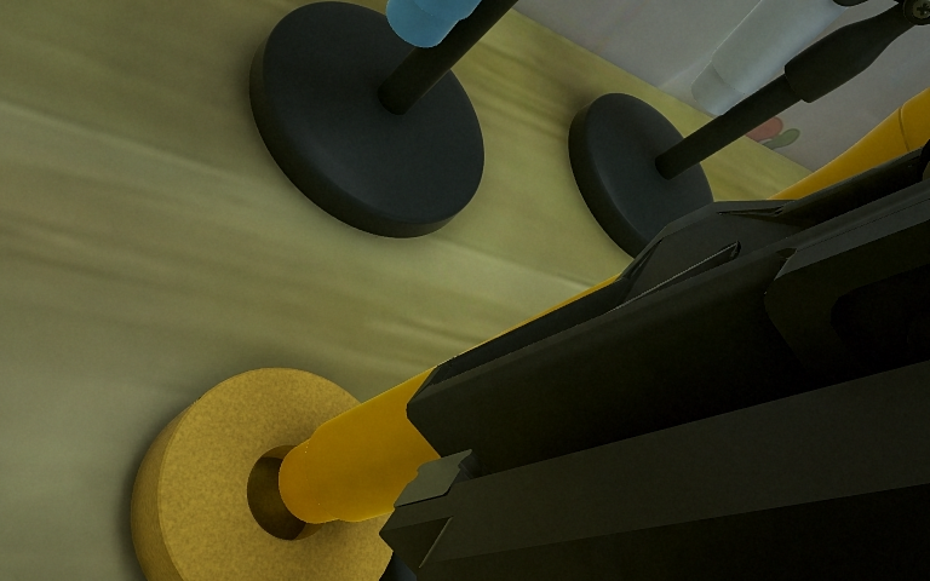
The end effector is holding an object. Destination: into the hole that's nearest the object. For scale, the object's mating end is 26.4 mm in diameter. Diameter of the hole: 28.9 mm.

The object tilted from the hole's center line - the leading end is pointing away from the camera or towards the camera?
towards
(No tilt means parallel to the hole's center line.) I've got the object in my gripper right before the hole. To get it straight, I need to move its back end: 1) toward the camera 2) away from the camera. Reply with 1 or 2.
1
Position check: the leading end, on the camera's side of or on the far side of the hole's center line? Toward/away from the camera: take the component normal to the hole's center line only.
far side
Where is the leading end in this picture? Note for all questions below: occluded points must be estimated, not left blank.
(311, 483)
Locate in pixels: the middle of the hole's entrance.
(292, 491)
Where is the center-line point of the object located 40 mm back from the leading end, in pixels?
(394, 450)
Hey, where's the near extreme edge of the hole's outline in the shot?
(250, 510)
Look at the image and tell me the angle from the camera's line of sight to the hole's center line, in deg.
27 degrees
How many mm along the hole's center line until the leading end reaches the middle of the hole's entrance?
4.8 mm
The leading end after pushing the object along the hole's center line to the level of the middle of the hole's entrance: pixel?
(304, 486)
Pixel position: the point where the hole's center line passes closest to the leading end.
(299, 488)
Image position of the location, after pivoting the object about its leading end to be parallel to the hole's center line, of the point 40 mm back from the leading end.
(379, 453)
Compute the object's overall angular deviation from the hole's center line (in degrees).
8 degrees
